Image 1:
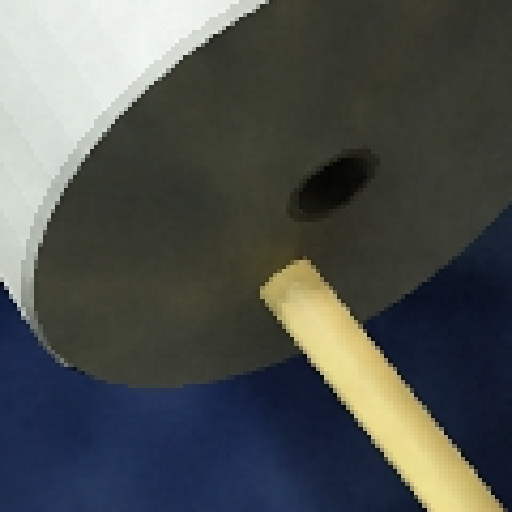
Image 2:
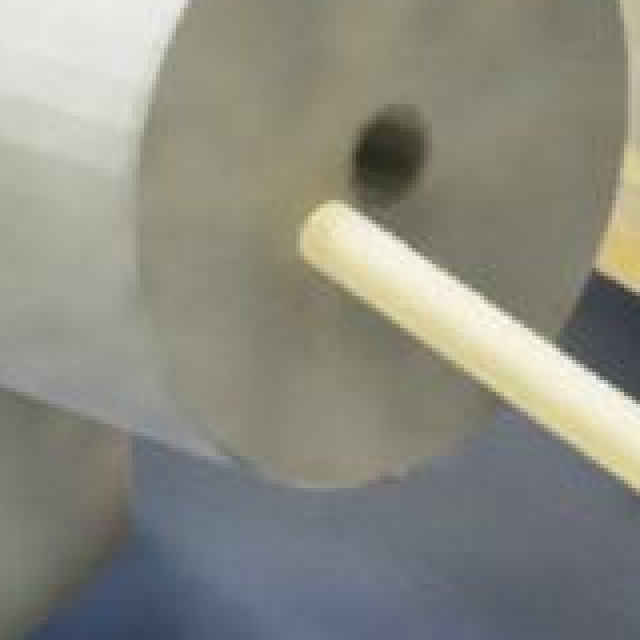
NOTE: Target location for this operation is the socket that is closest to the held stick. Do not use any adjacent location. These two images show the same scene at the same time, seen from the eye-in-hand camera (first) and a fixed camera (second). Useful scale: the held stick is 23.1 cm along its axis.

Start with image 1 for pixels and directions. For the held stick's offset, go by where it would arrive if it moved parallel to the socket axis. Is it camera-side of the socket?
No.
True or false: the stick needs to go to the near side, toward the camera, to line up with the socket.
True
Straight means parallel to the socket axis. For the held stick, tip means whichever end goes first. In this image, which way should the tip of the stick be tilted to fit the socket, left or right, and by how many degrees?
Right, 4 degrees
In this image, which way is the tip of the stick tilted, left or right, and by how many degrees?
Left, 4 degrees
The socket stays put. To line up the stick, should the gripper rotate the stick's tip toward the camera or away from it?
Rotate the tip 15° away from the camera.
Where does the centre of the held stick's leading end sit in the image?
(283, 276)
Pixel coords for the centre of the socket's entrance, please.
(333, 185)
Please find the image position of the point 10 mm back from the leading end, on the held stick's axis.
(378, 395)
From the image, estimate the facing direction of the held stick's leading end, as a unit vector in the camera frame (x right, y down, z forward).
[-0.64, -0.77, 0.07]
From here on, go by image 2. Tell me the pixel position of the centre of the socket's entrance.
(389, 155)
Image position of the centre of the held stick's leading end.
(323, 230)
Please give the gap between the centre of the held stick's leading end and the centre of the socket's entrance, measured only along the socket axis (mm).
1.4
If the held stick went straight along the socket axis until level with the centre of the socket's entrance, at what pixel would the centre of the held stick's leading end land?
(307, 225)
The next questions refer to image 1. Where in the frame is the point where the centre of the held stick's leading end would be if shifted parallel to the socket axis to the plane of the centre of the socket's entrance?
(272, 261)
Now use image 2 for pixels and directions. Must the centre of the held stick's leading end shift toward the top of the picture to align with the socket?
Yes
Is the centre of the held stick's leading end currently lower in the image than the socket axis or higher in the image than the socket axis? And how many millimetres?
5.2 mm lower
